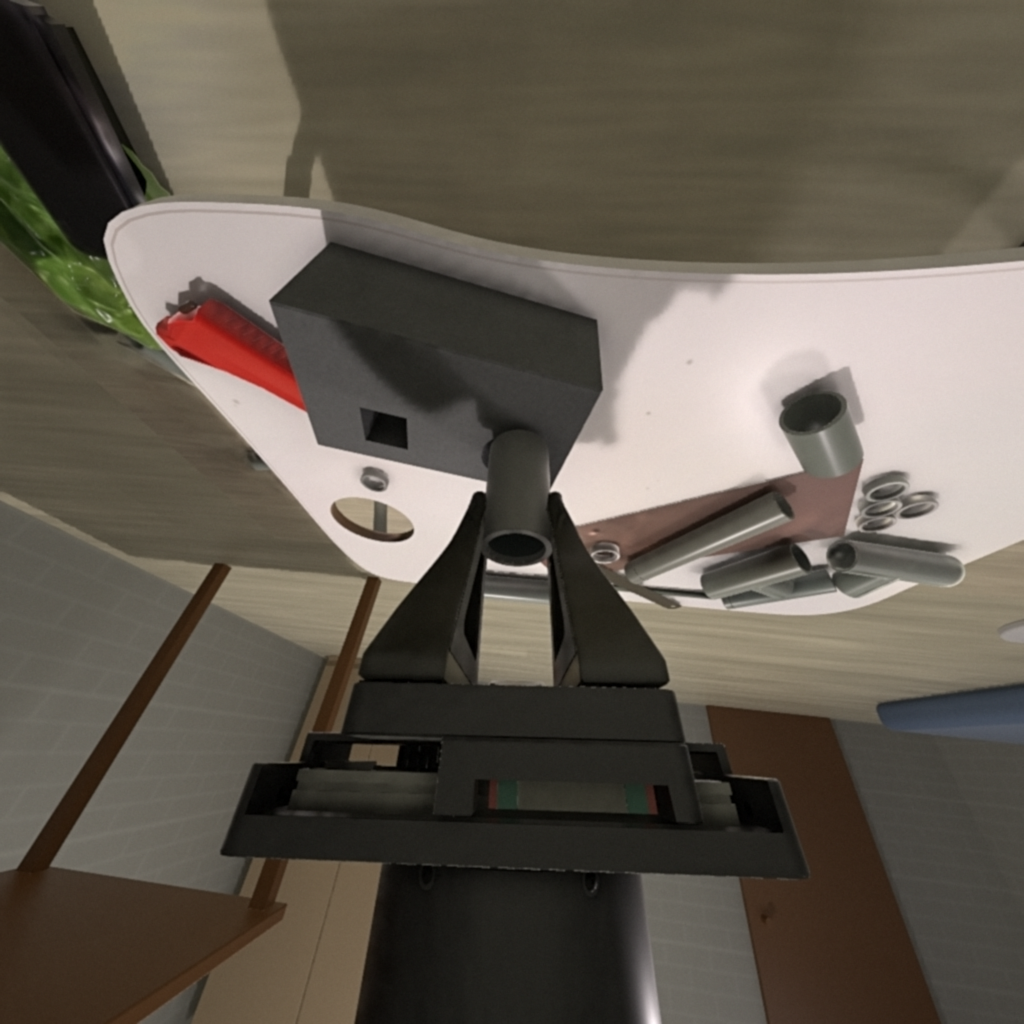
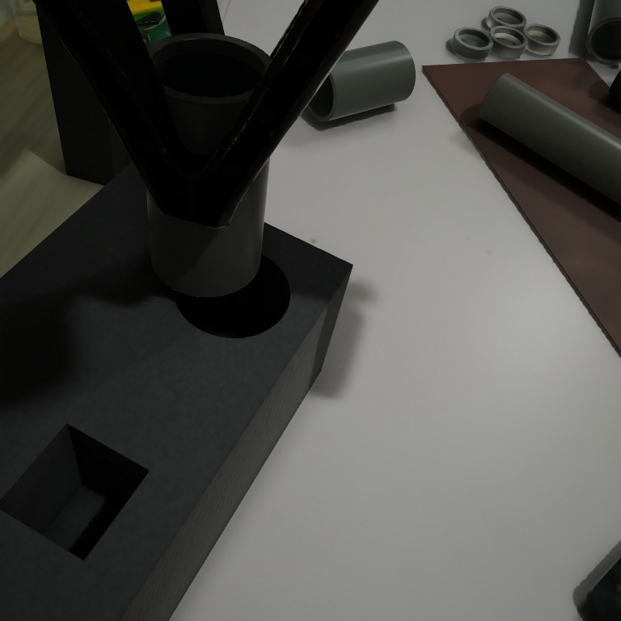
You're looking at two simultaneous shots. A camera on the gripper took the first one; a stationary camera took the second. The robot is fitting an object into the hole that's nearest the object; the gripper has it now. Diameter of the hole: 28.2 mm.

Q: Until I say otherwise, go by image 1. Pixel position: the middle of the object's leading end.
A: [519, 452]
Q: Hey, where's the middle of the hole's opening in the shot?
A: [510, 458]
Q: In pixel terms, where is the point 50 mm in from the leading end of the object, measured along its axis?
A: [516, 549]
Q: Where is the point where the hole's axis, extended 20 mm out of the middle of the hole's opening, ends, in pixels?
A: [505, 492]
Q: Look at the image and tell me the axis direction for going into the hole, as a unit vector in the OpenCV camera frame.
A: [0.10, -0.82, 0.57]
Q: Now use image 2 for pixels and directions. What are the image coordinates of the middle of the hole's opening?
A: [232, 290]
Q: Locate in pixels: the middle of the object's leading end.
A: [206, 258]
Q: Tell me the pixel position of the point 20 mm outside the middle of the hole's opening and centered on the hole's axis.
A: [237, 232]
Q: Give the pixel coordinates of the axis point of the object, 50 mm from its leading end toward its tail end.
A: [208, 66]
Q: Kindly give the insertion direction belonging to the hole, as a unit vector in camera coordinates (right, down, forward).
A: [-0.15, 0.60, 0.79]
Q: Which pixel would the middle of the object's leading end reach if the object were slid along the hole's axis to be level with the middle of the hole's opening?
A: [206, 268]
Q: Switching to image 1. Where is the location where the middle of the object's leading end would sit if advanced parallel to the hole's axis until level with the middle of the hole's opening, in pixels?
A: [519, 446]
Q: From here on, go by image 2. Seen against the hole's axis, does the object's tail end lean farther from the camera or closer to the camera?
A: Farther
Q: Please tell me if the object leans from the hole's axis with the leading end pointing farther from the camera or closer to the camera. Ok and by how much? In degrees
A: Closer, 4°
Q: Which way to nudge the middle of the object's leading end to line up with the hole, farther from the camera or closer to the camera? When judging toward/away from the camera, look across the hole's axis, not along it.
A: Closer
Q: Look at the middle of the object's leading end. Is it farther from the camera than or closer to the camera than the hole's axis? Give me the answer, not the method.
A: Farther
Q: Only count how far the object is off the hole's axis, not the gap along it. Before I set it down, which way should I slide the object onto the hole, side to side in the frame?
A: Right
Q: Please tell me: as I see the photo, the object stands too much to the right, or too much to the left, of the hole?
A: Too much to the left
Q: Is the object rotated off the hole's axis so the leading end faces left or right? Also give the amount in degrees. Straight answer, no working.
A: Right, 1°
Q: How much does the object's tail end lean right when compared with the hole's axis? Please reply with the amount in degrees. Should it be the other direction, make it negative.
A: -1
